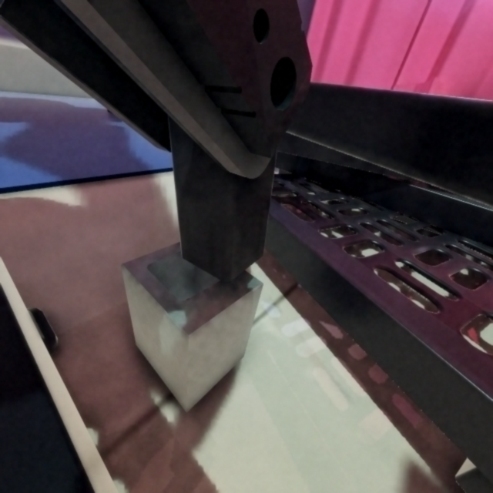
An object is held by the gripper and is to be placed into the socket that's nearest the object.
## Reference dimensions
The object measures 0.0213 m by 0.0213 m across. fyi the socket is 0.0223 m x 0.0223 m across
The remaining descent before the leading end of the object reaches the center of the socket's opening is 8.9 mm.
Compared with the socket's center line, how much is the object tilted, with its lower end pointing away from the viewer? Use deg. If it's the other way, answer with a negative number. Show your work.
Lower end at x=223, y=255
20 mm back along its center line: x=224, y=200
If it were straight, that would be at x=230, y=202
The difference has a component of 1.3 px away from the viewer
At about 1.41 px/mm, that's 1.3 / 1.41 = 0.9 mm
Its top leans asin(0.9 / 20) = 3° that way, so its lower end points toward the viewer
So: -3
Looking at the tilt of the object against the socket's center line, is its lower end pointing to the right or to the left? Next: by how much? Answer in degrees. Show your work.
Lower end at x=223, y=255
20 mm back along its center line: x=224, y=200
If it were straight, that would be at x=230, y=202
The difference has a component of 5.5 px to the left
At about 3.34 px/mm, that's 5.5 / 3.34 = 1.6 mm
Its top leans asin(1.6 / 20) = 5° that way, so its lower end points to the right
So: Right, 5°
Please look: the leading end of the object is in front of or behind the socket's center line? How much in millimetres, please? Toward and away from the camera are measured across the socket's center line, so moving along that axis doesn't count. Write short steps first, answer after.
Lower end at x=223, y=255, socket at x=189, y=269
Gap along the axis ≈ 8.9 mm
Pushed straight in, it lands at x=221, y=274
Its miss has a component of 3.1 px toward the viewer
Scale that way ≈ 1.82 px/mm
Offset = 3.1 / 1.82 = 1.7 mm
So: In front, 1.7 mm
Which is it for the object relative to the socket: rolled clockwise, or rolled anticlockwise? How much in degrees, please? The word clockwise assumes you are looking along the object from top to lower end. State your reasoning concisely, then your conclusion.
Across its lower end, its midline runs from x=201, y=244 to x=248, y=268
Matched to the socket, that would run from x=203, y=243 to x=246, y=269
So it's rolled about 5° anticlockwise
So: Anticlockwise, 5°
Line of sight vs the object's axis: 55°
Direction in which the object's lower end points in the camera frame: [-0.07, 0.84, 0.53]
